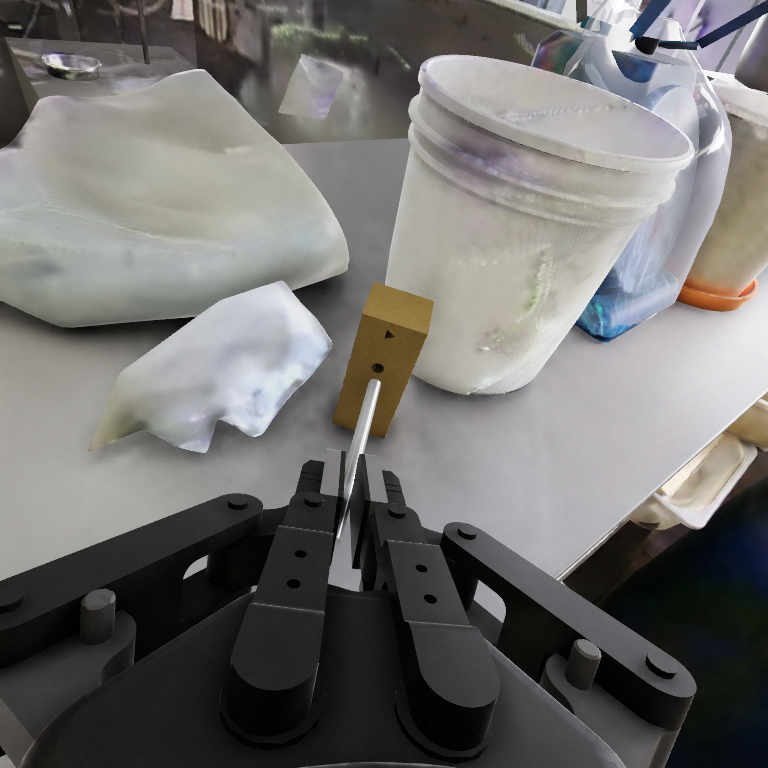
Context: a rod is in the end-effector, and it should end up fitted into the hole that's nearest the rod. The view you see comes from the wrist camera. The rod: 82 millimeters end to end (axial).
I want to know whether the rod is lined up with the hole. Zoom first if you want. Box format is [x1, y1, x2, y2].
[320, 320, 430, 430]
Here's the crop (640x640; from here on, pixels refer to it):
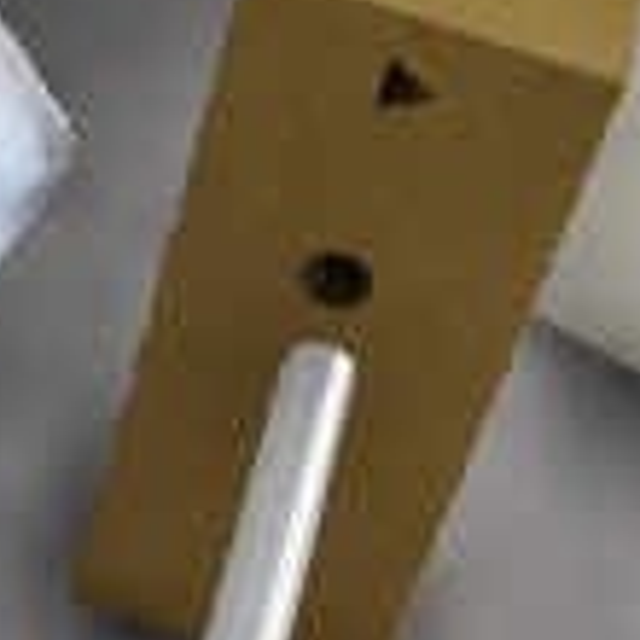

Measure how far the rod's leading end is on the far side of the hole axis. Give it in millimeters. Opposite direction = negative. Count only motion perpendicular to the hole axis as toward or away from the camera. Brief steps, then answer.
Leading end at (319, 369), hole at (335, 280)
Gap along the axis ≈ 15.8 mm
Pushed straight in, it lands at (354, 244)
Its miss has a component of 40.2 px to the near side
Scale that way ≈ 8.79 px/mm
Offset = 40.2 / 8.79 = 4.6 mm
Answer: -4.6
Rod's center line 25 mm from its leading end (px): (260, 589)
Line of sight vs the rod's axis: 42 deg
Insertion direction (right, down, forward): [0.17, -0.67, 0.72]
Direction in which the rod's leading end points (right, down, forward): [0.16, -0.65, 0.74]
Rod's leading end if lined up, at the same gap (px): (300, 406)
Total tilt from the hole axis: 2 deg
